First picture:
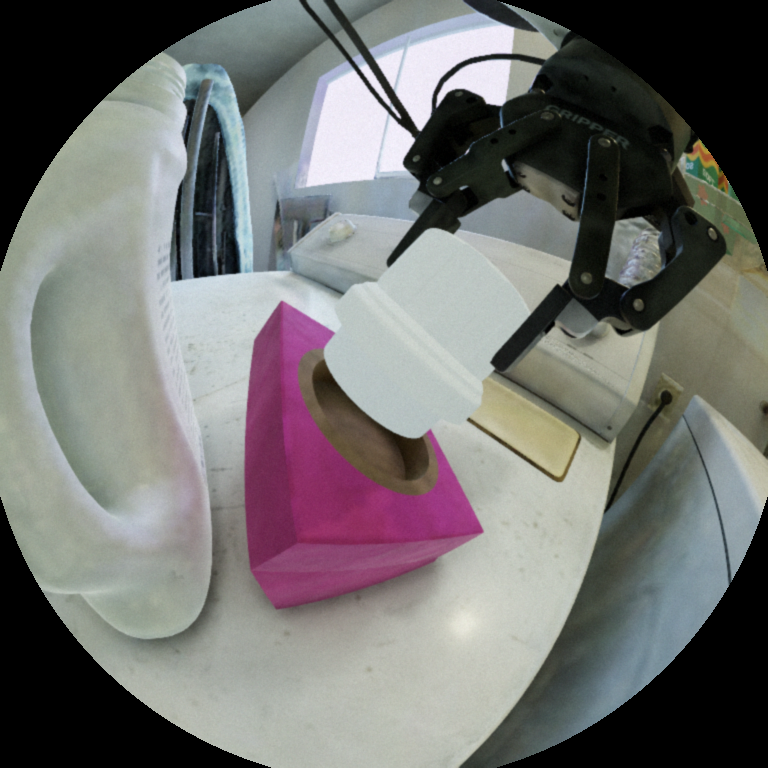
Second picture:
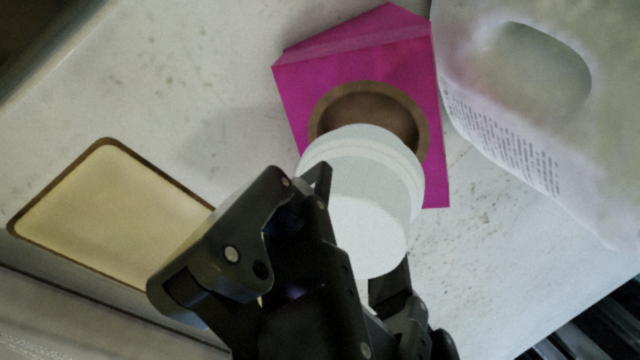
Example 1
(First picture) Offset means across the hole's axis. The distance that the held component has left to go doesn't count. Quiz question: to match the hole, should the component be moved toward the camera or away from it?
Toward it
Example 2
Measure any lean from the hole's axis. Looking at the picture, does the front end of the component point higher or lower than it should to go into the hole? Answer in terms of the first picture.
lower
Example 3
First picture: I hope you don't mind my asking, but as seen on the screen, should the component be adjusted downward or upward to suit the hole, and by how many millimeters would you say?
Downward, 7.8 mm
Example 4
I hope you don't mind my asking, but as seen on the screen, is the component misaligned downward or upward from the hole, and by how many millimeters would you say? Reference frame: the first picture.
Upward, 7.8 mm
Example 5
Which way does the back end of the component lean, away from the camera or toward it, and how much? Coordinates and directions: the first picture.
Away from the camera, 1.7 degrees.
